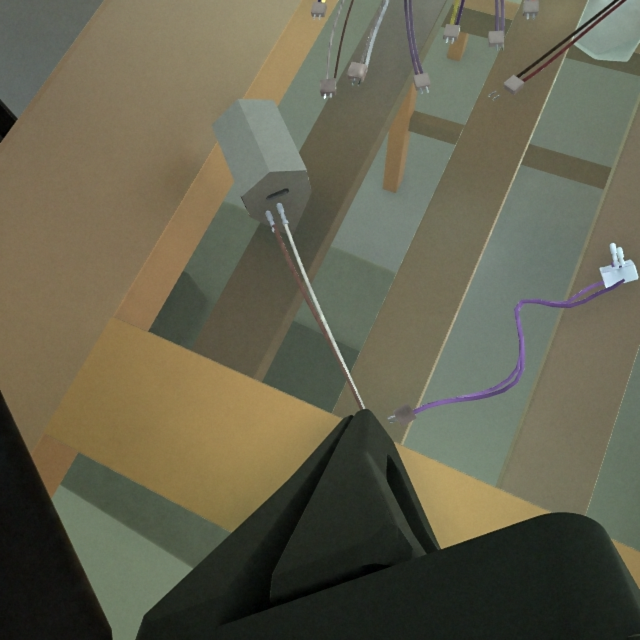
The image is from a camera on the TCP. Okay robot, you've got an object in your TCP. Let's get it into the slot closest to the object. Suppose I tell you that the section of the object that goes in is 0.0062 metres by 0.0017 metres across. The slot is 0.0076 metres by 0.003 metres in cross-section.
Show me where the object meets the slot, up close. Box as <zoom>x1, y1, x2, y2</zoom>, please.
<zoom>200, 160, 330, 290</zoom>
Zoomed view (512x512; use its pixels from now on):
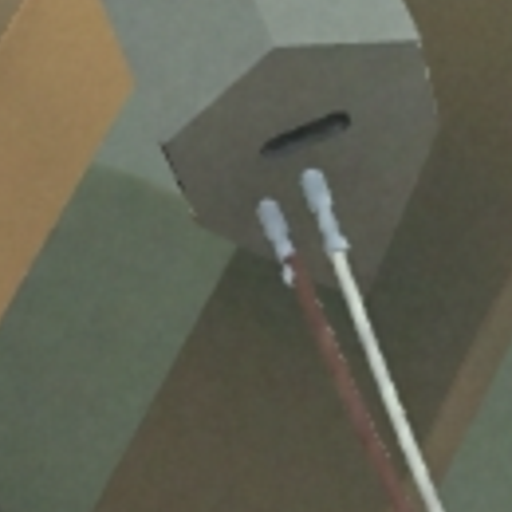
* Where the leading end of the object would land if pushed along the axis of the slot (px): [271, 150]

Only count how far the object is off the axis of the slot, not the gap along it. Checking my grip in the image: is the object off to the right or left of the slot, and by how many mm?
Left, 3 mm

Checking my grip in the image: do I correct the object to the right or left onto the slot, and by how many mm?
Right, 3 mm
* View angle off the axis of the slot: 56 degrees
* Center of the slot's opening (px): [306, 136]

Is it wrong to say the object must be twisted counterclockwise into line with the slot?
Yes

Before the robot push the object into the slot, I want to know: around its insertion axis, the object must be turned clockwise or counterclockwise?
Clockwise
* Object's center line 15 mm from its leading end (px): [354, 348]

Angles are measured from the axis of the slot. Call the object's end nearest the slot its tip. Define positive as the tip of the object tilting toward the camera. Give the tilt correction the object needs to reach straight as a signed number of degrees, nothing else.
-4

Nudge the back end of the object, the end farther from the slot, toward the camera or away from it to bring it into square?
Toward the camera
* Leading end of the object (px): [286, 186]
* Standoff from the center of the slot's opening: 4 mm
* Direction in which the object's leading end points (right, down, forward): [-0.37, -0.88, 0.29]
